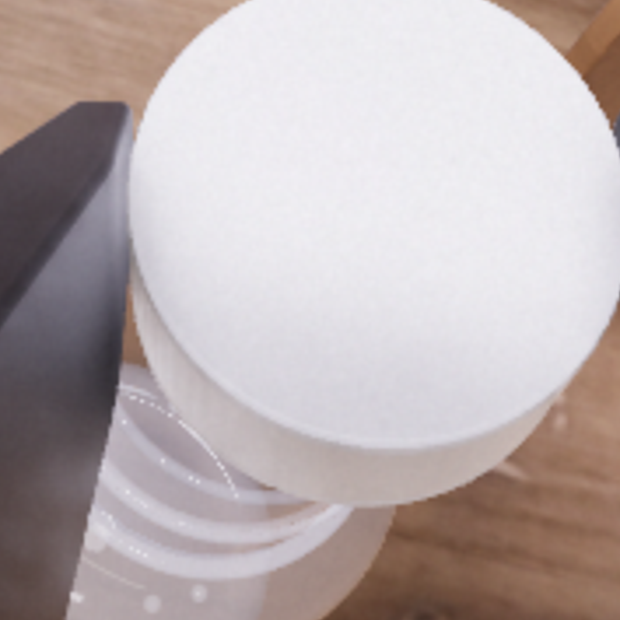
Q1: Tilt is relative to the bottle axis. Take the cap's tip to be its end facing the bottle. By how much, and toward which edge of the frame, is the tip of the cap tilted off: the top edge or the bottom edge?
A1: 5° toward the top edge

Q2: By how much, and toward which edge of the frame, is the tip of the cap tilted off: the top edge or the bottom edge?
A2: 5° toward the top edge

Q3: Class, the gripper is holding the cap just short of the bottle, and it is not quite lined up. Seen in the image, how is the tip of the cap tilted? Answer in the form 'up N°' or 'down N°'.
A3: up 5°

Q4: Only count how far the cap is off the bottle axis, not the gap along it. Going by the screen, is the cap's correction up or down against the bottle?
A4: The correction is down on the screen.

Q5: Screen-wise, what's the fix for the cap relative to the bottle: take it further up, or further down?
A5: Take it further down on the screen.

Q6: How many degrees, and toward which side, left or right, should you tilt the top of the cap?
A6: 14 degrees, right

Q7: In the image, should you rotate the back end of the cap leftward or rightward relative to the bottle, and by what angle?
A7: Rightward, 14°

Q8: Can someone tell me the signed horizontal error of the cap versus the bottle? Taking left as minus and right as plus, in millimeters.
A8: +5.7 mm
